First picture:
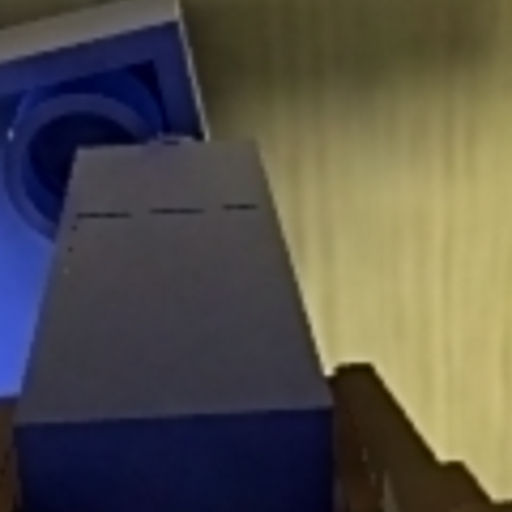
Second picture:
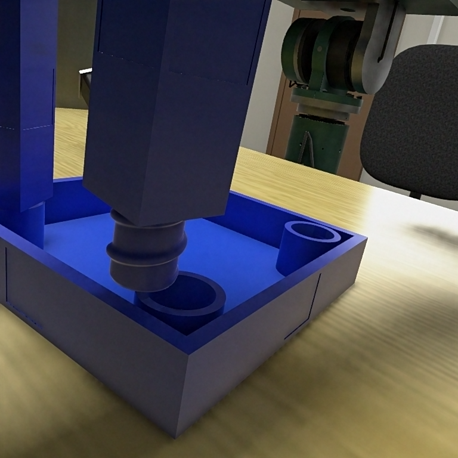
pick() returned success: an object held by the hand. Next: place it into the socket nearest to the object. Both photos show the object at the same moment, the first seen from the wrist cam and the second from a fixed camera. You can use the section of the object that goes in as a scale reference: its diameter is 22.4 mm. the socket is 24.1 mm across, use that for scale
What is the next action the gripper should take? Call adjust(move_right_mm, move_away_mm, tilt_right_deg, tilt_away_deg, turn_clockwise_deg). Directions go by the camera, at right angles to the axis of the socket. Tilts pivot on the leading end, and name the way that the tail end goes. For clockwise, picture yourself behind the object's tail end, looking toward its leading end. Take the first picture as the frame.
adjust(-16.5, 1.9, 1, 3, 0)
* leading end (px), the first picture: (169, 185)
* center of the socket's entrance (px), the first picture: (84, 173)
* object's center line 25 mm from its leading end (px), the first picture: (171, 227)
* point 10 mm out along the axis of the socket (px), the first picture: (81, 190)
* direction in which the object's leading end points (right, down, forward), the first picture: [-0.02, -0.41, 0.91]
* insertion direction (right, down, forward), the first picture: [-0.03, -0.47, 0.88]
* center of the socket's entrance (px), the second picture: (181, 291)
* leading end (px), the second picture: (143, 275)
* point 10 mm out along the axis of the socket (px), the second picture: (185, 265)
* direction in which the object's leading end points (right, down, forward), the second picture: [-0.21, 0.91, 0.37]
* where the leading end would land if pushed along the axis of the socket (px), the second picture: (140, 302)
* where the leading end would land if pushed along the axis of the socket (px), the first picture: (169, 169)
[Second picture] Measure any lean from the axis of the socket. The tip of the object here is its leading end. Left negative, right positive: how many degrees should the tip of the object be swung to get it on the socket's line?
2°
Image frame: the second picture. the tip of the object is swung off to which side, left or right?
left
